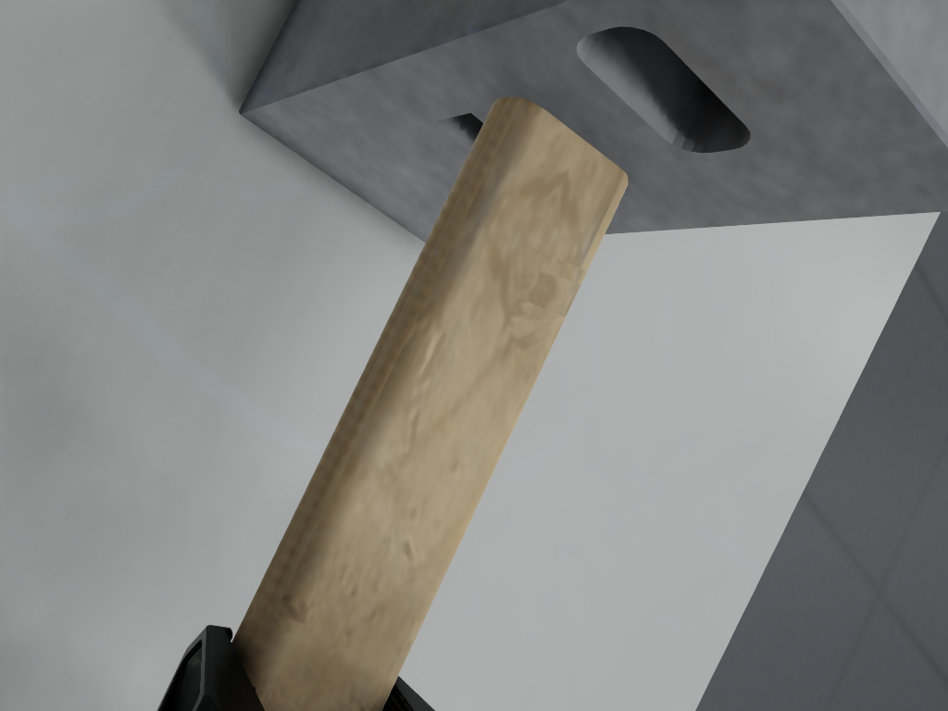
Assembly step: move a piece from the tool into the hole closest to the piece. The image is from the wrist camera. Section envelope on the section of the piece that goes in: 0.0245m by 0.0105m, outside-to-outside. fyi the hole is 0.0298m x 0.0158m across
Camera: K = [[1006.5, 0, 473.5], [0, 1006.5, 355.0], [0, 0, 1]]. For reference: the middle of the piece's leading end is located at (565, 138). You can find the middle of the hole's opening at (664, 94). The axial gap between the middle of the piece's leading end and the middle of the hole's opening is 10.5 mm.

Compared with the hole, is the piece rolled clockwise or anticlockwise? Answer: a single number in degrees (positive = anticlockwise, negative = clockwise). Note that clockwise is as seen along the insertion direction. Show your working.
Across its leading end, its midline runs from (506, 93) to (619, 179)
Matched to the hole, that would run from (506, 93) to (618, 179)
So it's rolled about 1° anticlockwise
So: 1
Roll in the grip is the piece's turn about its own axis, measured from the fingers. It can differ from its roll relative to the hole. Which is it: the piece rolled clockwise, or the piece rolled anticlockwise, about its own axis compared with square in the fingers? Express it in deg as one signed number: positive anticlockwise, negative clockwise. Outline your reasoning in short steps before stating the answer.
Across its leading end, its midline runs from (506, 93) to (619, 179)
Square in the fingers, that would run from (506, 93) to (618, 179)
So it's rolled about 1° anticlockwise
So: 1
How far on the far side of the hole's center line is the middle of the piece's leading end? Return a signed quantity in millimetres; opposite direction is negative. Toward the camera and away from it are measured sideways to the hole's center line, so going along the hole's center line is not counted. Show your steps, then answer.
Leading end at (565, 138), hole at (664, 94)
Gap along the axis ≈ 10.5 mm
Pushed straight in, it lands at (590, 79)
Its miss has a component of 13.8 px further from the camera
Scale that way ≈ 3.55 px/mm
Offset = 13.8 / 3.55 = 3.9 mm
So: 3.9
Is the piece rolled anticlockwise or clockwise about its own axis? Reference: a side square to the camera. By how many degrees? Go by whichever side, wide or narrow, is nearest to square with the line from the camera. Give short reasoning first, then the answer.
Across its leading end, its midline runs from (506, 93) to (619, 179)
Square to the camera, that would run from (490, 102) to (639, 174)
So it's rolled about 33° clockwise
So: Clockwise, 33°
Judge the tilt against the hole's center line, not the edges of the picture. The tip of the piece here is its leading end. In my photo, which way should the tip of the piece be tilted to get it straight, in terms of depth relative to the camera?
Away from the camera
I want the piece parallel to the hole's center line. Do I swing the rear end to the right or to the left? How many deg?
Right, 3°
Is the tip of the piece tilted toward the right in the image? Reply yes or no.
yes
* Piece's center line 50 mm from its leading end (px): (419, 444)
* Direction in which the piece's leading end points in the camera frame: [0.43, -0.90, 0.09]
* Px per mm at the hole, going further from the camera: 3.7
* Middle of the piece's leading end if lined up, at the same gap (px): (639, 155)
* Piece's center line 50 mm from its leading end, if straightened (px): (433, 447)
